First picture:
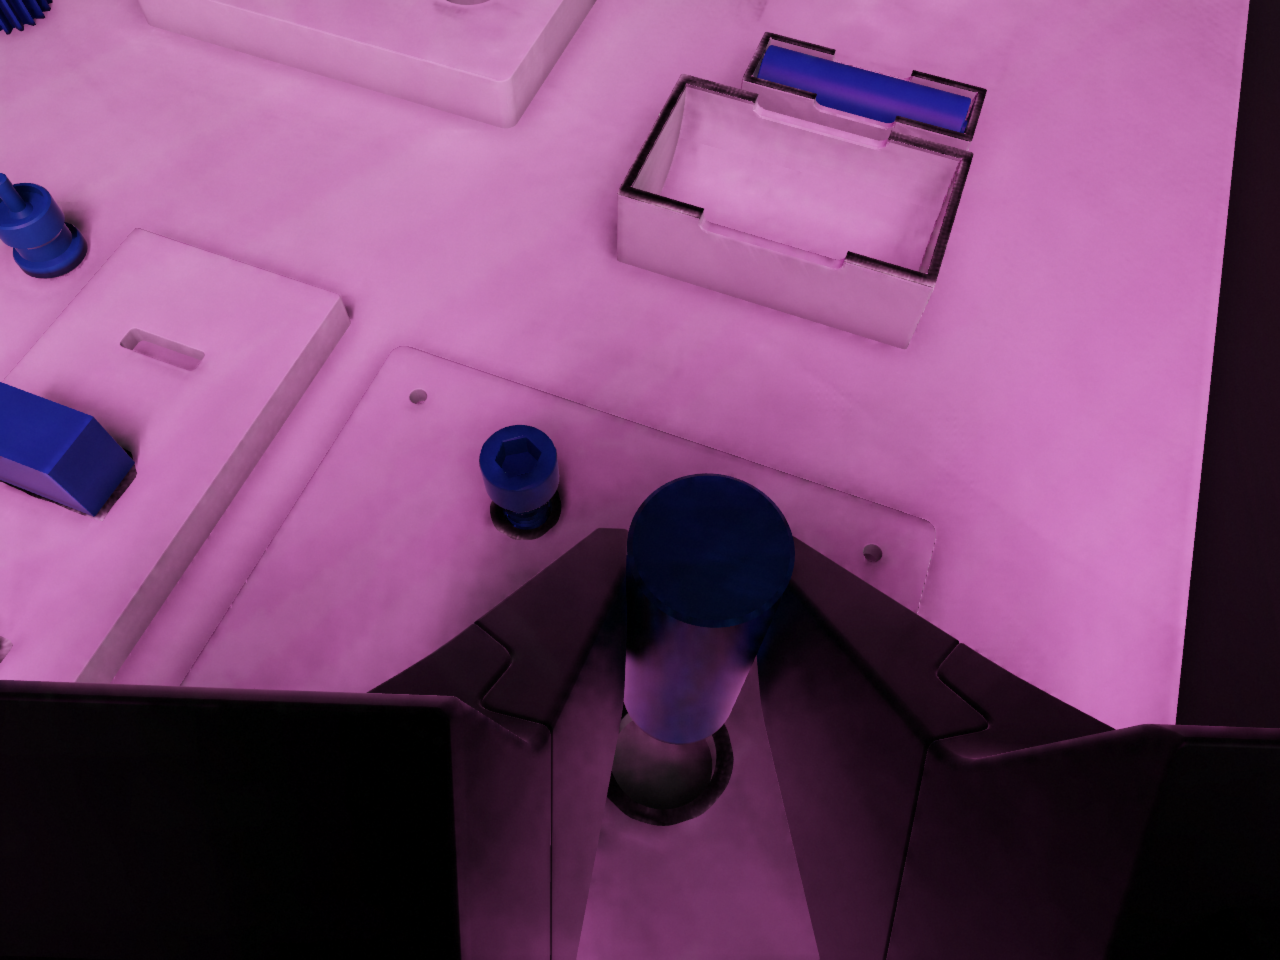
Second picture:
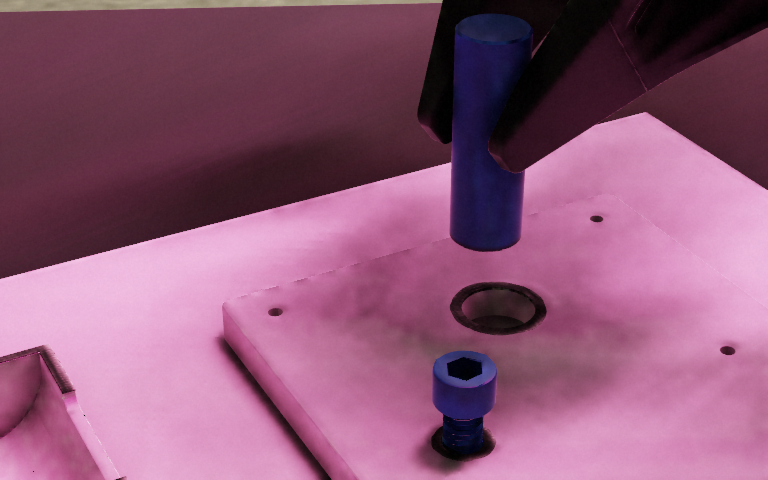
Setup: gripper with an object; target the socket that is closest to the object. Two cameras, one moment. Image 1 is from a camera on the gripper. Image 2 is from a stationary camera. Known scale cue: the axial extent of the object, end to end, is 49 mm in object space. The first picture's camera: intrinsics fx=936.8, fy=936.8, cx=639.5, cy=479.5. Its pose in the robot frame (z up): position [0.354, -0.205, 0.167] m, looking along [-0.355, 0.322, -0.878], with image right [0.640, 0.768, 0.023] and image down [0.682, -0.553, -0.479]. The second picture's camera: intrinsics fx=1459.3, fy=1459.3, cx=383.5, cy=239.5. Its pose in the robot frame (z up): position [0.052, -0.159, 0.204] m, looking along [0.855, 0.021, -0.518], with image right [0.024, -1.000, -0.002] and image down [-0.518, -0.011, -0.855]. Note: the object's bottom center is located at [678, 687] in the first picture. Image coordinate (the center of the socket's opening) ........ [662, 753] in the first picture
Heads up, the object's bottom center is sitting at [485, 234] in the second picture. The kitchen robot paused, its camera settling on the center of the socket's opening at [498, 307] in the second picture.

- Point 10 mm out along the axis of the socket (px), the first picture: [665, 738]
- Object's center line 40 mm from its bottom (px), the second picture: [492, 69]
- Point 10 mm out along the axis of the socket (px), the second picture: [500, 270]
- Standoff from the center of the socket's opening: 21.1 mm
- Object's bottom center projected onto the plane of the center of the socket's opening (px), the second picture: [482, 313]
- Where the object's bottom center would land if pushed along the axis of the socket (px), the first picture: [670, 725]
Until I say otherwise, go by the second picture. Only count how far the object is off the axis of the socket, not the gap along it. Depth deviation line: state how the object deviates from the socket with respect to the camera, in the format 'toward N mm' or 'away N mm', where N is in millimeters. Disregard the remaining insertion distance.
toward 2.8 mm
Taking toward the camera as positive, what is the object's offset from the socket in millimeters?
2.8 mm
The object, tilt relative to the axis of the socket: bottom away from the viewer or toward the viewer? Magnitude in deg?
Toward, 1°
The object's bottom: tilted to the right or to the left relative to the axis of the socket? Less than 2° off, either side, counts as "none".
none
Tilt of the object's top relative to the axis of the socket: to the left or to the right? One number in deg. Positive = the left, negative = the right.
0
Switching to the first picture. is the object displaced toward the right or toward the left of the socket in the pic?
toward the right
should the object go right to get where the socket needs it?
no
